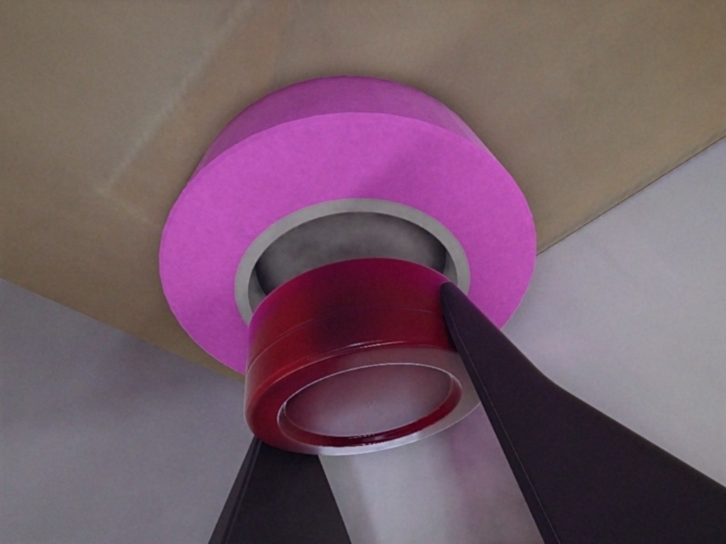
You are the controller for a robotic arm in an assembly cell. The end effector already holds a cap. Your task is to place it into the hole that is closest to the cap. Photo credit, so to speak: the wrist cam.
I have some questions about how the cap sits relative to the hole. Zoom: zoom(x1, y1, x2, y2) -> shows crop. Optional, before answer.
zoom(190, 100, 630, 540)
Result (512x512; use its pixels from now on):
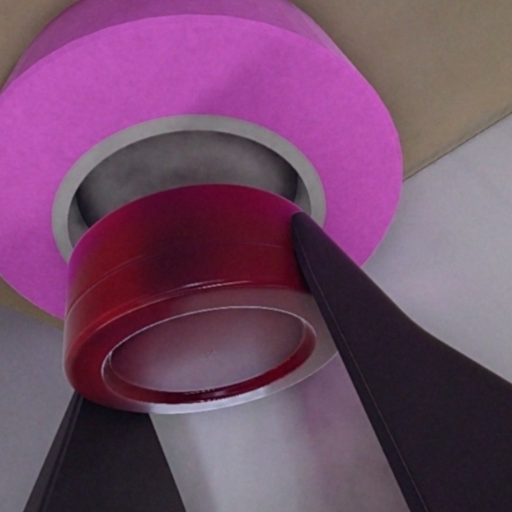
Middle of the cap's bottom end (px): (196, 272)
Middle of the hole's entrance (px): (191, 233)
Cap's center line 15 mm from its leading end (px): (209, 351)
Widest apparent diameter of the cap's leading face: 252 px
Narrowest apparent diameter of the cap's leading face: 146 px
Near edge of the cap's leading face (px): (189, 183)
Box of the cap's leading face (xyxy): [67, 181, 316, 332]
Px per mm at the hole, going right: 5.2
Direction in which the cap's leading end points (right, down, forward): [-0.15, -0.71, 0.69]
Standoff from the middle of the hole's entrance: 7.8 mm
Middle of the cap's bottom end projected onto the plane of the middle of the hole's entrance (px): (193, 240)
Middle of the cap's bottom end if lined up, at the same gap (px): (194, 265)
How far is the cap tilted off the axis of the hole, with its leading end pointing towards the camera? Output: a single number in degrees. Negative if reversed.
5
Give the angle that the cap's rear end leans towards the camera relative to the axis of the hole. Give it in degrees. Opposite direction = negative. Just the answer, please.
-5
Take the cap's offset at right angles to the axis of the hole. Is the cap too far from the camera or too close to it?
Too far from the camera, by 2.1 mm.
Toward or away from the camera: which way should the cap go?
Toward the camera
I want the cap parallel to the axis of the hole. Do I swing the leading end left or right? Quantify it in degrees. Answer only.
Right, 3°
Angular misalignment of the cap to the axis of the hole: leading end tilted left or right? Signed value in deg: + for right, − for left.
-3
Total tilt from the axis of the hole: 6°
